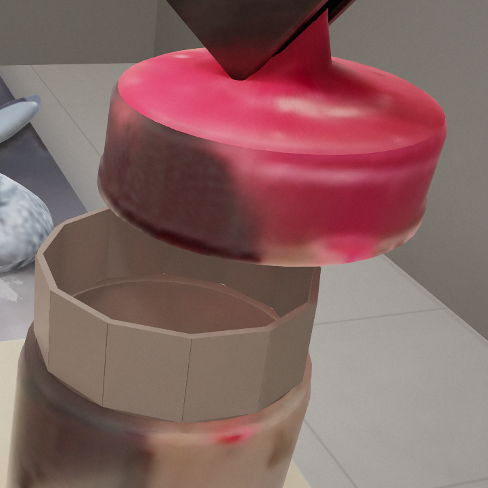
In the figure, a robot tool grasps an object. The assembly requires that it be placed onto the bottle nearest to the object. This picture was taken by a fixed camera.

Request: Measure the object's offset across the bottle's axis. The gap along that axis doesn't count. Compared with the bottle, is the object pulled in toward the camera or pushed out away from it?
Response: Pushed out
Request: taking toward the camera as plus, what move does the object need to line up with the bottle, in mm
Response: +6.5 mm
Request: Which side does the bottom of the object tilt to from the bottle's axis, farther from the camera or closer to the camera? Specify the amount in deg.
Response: 1° farther
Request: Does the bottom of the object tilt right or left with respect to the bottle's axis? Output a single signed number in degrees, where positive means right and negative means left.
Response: 1
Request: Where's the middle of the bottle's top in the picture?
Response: (180, 260)
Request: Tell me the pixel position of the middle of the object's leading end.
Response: (257, 187)
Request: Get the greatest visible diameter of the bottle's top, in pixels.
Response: 283
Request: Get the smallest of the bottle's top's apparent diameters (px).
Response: 131
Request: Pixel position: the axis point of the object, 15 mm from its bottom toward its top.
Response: (267, 112)
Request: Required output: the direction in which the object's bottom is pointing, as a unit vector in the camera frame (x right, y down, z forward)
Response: [-0.06, 0.88, 0.47]
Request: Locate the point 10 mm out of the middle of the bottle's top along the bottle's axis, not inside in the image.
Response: (185, 212)
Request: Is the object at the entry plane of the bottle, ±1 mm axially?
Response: No
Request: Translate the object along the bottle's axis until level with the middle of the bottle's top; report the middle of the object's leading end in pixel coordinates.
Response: (248, 253)
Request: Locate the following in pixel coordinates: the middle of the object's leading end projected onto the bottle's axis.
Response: (187, 193)
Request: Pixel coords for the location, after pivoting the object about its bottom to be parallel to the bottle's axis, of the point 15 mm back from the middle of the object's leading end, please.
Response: (268, 112)
